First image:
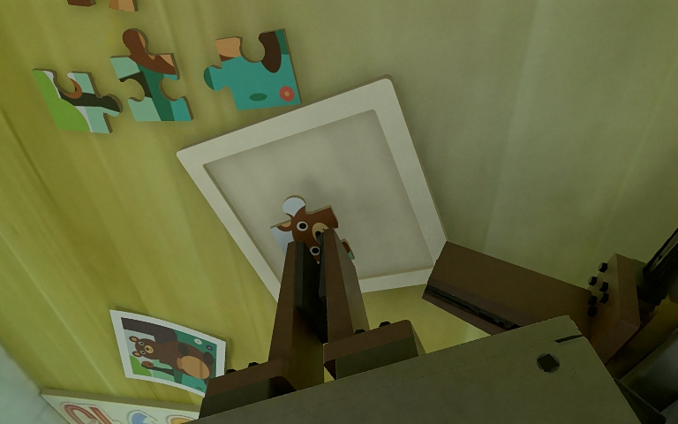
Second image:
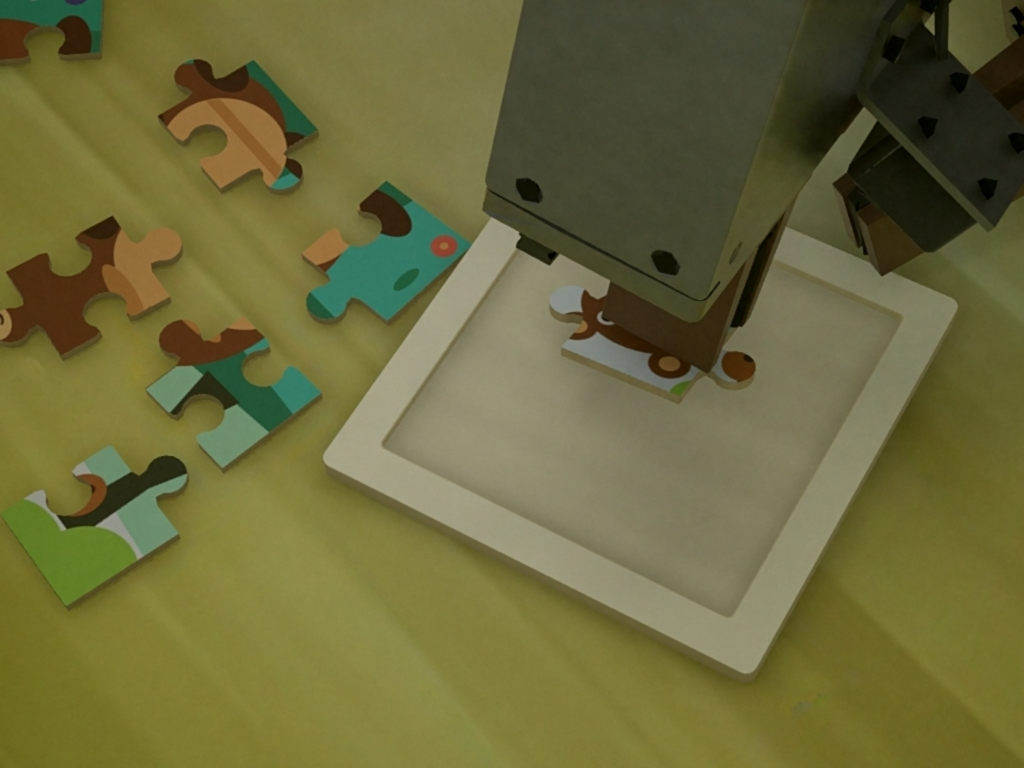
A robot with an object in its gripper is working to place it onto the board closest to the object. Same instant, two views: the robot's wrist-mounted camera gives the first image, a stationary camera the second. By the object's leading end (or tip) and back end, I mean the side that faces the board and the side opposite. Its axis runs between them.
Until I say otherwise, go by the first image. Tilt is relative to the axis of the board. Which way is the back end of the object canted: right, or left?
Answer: It's canted right.
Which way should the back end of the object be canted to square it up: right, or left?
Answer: It should be canted left.
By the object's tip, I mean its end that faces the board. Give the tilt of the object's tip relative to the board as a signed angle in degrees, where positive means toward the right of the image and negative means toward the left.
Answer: -8°
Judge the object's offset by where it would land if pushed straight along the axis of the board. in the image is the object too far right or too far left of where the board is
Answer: too far right
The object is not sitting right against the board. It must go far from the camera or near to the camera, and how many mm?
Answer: Near to the camera, by 0.7 mm.
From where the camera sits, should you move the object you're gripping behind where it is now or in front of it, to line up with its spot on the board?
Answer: In front
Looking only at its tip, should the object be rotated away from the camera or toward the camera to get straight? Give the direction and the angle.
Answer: Toward the camera, 12°
